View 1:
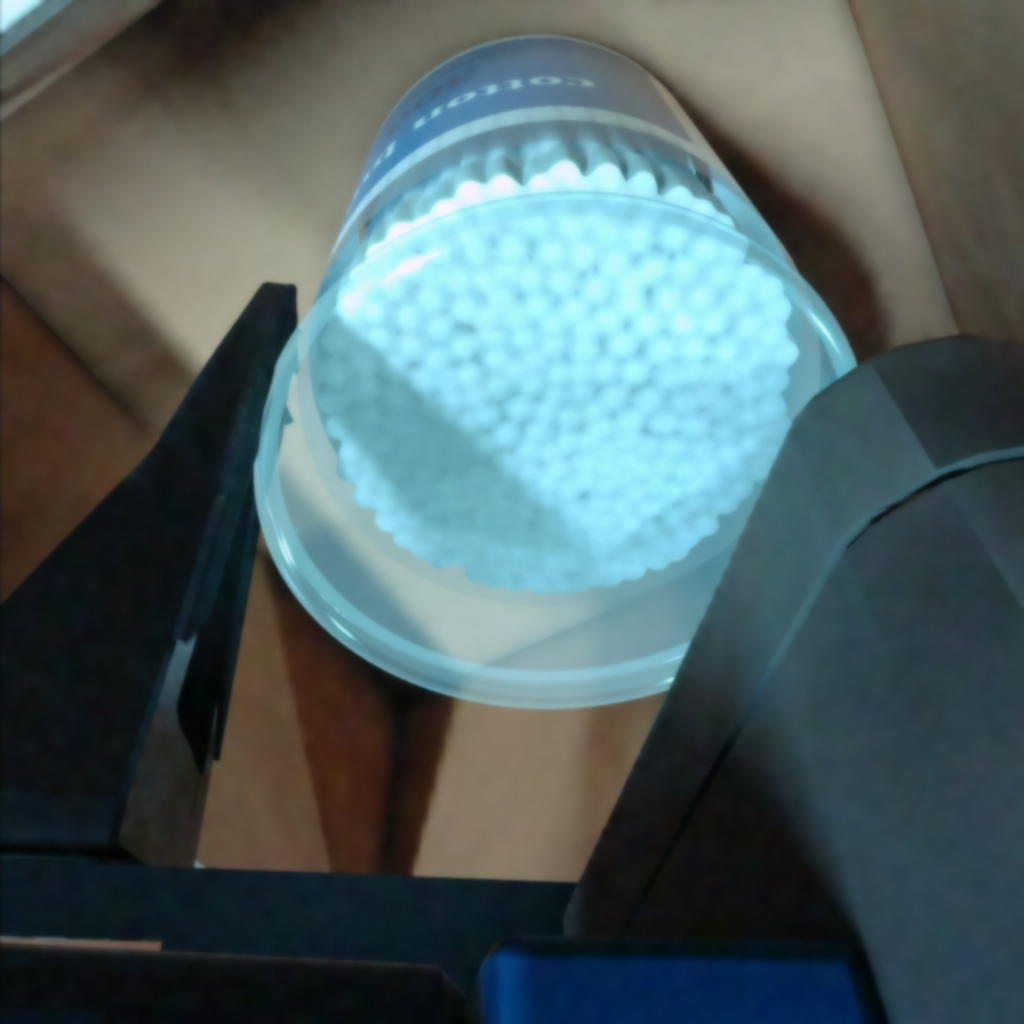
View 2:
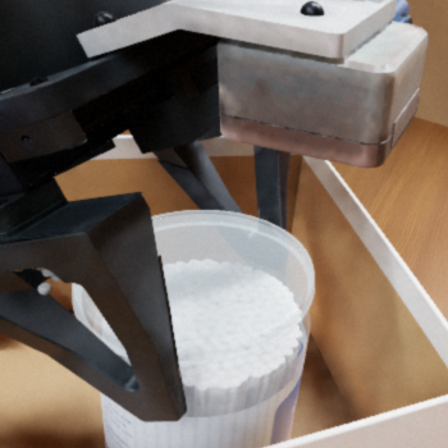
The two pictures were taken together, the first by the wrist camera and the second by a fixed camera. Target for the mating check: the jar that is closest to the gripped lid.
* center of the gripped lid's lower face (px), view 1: (561, 483)
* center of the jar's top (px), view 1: (558, 409)
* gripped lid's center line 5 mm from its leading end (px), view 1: (563, 507)
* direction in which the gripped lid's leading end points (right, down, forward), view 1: [-0.03, -0.63, 0.77]
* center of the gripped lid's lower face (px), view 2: (201, 283)
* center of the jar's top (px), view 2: (208, 315)
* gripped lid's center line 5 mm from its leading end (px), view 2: (200, 272)
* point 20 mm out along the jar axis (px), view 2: (210, 274)
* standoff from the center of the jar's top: 14.6 mm
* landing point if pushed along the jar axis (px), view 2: (199, 313)
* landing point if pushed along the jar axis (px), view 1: (555, 429)
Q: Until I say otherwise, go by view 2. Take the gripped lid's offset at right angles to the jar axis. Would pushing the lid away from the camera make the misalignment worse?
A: Yes
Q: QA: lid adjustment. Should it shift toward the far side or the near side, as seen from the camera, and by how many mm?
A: Near side, 1.4 mm
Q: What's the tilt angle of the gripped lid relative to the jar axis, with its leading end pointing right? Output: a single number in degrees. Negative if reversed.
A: 4
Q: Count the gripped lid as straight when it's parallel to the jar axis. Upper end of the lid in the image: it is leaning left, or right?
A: left
